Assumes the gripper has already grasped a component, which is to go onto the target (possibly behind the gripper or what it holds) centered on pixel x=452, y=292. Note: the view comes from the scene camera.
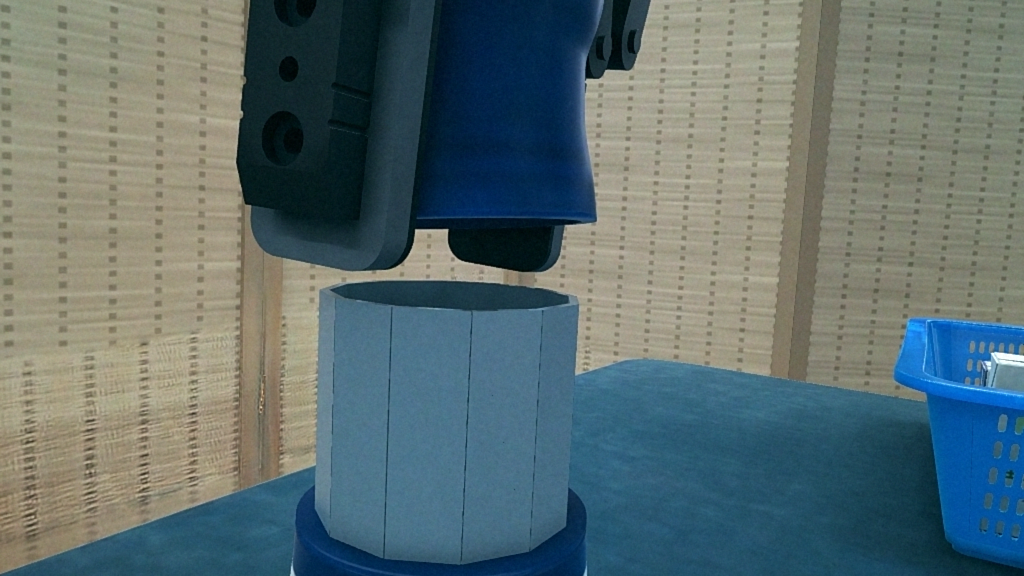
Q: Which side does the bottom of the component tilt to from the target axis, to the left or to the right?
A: right
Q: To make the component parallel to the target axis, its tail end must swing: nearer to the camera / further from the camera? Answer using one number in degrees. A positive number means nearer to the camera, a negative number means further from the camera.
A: 3
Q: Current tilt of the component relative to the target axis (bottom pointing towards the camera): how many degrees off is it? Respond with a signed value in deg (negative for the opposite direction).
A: 3
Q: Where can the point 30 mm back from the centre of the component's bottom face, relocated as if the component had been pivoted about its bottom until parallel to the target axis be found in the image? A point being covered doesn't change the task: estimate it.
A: (460, 35)
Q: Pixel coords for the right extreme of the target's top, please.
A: (579, 297)
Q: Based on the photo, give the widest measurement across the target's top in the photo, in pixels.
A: 257 px
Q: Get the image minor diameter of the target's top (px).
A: 30 px
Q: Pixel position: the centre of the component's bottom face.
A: (452, 224)
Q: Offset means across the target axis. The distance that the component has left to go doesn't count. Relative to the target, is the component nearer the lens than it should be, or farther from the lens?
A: Farther
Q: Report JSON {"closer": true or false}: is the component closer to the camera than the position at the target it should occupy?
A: {"closer": false}
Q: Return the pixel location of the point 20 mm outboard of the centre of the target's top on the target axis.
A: (458, 165)
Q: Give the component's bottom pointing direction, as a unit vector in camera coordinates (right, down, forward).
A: [0.02, 1.00, 0.05]
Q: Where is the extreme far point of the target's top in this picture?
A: (453, 280)
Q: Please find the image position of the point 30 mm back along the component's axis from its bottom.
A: (448, 38)
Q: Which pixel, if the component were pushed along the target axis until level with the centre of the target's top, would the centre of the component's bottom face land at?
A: (450, 289)
